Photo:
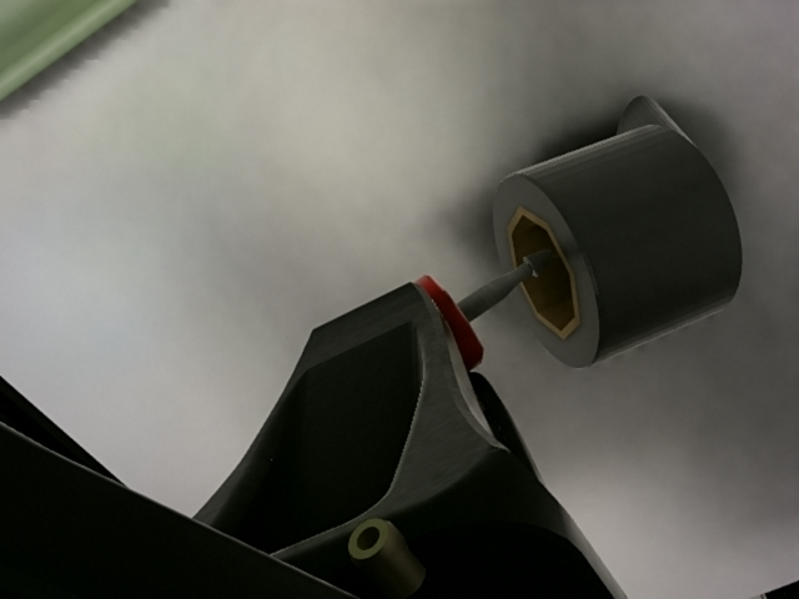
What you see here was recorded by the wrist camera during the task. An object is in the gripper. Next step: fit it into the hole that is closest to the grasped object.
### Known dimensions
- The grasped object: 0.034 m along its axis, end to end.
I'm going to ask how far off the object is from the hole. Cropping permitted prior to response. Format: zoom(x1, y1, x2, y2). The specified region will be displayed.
zoom(370, 60, 660, 350)
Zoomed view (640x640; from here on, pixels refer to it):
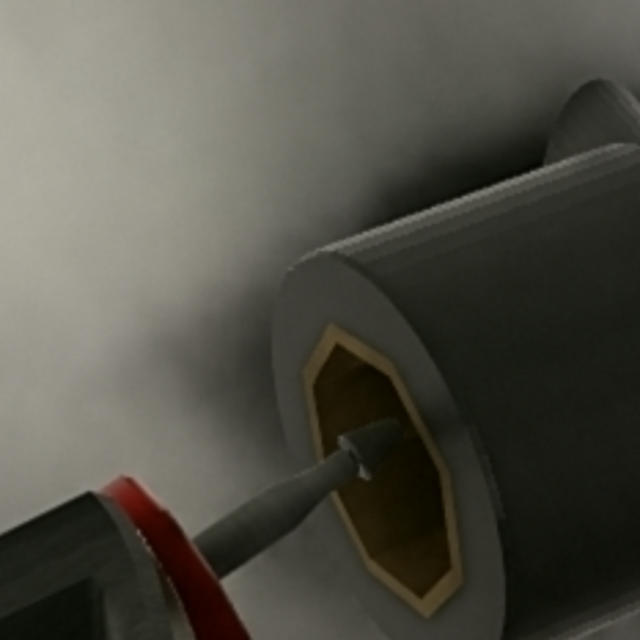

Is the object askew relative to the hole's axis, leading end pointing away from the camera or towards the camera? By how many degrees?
towards, 10 degrees

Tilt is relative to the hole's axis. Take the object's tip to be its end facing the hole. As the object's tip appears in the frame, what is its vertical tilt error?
Tip tilted up

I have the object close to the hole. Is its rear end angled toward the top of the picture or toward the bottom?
Bottom

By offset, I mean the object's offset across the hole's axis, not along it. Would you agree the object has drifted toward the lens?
Yes

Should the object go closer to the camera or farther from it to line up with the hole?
Farther
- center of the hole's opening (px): [379, 472]
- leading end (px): [400, 427]
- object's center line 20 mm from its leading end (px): [189, 570]
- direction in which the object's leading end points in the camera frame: [0.83, -0.56, 0.07]

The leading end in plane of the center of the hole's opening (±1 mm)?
yes
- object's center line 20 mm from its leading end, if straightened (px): [171, 516]
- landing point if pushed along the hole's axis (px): [406, 424]
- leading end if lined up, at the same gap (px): [373, 474]
